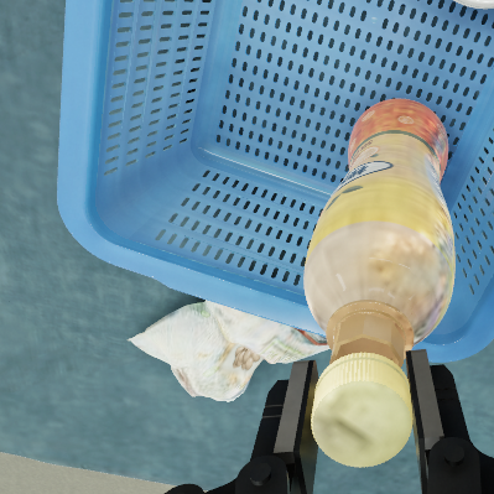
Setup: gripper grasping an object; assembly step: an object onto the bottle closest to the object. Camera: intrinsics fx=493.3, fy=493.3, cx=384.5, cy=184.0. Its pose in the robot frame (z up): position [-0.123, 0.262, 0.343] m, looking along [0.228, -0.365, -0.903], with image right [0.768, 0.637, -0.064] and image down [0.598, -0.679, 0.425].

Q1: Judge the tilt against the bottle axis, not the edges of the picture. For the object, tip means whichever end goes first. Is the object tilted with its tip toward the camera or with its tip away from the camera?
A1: It's tilted 14° with its tip away from the camera.

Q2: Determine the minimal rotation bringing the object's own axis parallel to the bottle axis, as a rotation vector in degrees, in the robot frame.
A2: [14, 4, 0]

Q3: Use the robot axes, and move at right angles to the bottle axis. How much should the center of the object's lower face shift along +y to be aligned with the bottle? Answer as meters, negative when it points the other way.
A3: 0.001

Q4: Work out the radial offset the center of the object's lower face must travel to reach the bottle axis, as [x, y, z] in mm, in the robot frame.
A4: [-1.3, 1.2, 0.0]

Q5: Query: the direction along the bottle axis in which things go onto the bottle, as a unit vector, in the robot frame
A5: [0.00, 0.00, -1.00]

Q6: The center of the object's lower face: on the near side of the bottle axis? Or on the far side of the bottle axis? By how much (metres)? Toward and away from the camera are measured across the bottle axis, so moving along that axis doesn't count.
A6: Far side, 0.002 m

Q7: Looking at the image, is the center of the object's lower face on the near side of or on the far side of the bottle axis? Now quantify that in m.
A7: Far side, 0.002 m

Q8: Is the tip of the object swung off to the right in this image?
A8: No.

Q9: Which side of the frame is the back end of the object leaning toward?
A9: Right
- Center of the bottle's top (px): (366, 362)
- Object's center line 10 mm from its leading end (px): (362, 416)
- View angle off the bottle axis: 45°
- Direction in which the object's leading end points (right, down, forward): [-0.04, -0.20, 0.98]
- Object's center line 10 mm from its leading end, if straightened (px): (359, 422)
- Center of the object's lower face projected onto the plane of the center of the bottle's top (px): (366, 366)
